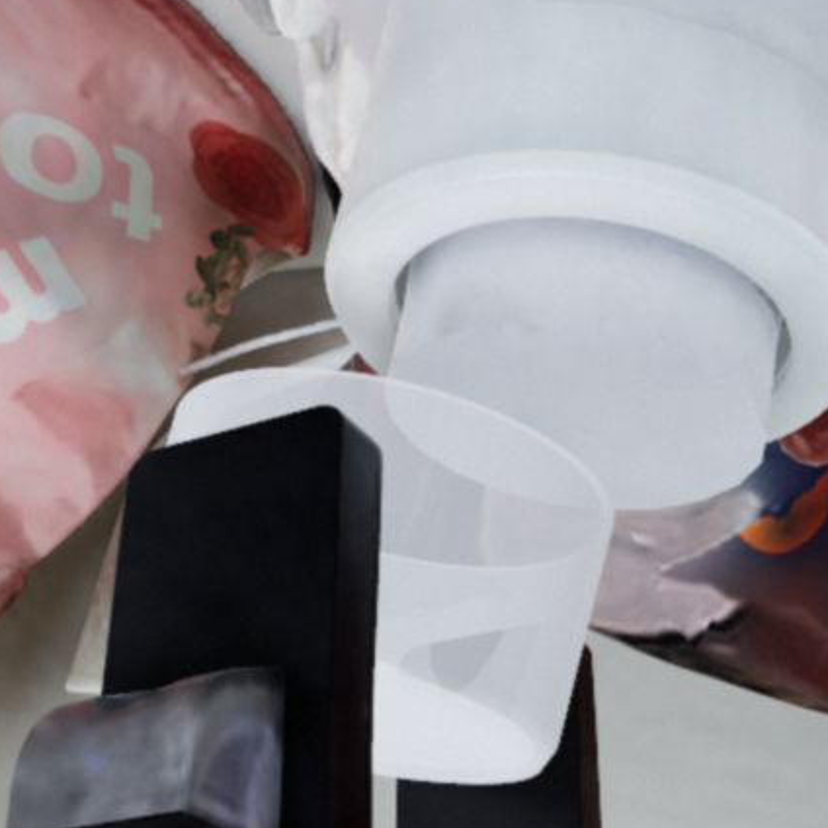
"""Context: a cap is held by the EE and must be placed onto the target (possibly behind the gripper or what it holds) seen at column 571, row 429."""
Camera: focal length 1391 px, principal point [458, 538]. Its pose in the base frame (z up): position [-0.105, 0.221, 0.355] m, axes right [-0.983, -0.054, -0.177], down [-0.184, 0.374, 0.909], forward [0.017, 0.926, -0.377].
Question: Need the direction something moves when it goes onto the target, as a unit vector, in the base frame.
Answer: [0.00, 0.00, -1.00]
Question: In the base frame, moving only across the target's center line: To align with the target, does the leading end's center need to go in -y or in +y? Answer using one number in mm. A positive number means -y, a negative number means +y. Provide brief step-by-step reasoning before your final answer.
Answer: Move right ≈ 17.3 mm, along [-1.00, 0.01, 0.00]
Move away from the camera ≈ -0.9 mm, along [0.01, 1.00, 0.00]
y: 17.3 × 0.01 + -0.9 × 1.0 = -0.7 mm
Final answer: 0.7
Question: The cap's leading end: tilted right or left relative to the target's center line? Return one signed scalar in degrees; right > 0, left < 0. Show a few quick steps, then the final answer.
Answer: Leading end at [393, 480]
10 mm back along its center line: [370, 568]
If it were straight, that would be at [374, 568]
The difference has a component of 3.7 px left
At about 9.92 px/mm, that's 3.7 / 9.92 = 0.4 mm
Its rear end leans asin(0.4 / 10) = 2° that way, so its leading end points right
Final answer: 2
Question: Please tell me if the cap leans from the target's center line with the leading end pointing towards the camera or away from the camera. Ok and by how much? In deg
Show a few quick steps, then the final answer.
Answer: Leading end at [393, 480]
10 mm back along its center line: [370, 568]
If it were straight, that would be at [374, 568]
The difference has a component of 1.0 px away from the camera
At about 3.49 px/mm, that's 1.0 / 3.49 = 0.3 mm
Its rear end leans asin(0.3 / 10) = 2° that way, so its leading end points towards the camera
Final answer: Towards, 2 degrees
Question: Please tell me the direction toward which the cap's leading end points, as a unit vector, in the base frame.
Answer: [-0.04, -0.03, -1.00]
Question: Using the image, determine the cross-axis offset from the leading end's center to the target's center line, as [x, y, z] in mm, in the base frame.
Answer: [-17.3, -0.7, 0.0]
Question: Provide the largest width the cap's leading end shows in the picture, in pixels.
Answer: 451 px
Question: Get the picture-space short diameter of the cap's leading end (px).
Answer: 170 px
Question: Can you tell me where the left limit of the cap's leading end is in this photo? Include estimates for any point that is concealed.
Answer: [177, 430]
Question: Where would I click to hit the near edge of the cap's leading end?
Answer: [397, 378]
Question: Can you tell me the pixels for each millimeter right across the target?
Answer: 9.5
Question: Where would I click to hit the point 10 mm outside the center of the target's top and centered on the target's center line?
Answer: [557, 514]
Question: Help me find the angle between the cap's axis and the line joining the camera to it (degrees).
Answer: 68 degrees
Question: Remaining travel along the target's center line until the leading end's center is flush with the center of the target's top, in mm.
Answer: 9.2 mm
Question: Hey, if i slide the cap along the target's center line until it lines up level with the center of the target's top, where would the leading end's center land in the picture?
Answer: [410, 402]
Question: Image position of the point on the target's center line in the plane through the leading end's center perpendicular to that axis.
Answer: [558, 508]
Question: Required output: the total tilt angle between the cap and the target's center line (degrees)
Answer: 3 degrees
